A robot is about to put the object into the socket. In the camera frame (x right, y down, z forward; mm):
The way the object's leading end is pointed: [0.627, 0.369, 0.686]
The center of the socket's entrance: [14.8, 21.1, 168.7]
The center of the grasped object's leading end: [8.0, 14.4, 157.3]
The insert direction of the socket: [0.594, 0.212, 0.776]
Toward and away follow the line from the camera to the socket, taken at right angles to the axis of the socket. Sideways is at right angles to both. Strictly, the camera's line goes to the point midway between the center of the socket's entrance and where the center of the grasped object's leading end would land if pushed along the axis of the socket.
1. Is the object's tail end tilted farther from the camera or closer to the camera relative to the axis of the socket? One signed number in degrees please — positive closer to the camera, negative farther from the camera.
-6

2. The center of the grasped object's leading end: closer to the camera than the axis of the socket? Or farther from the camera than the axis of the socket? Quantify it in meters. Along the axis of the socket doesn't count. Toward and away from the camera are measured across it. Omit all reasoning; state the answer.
closer, 0.0011 m

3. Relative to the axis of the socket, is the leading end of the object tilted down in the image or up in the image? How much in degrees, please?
down, 9°

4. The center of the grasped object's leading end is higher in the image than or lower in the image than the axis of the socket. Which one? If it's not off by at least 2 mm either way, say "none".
higher
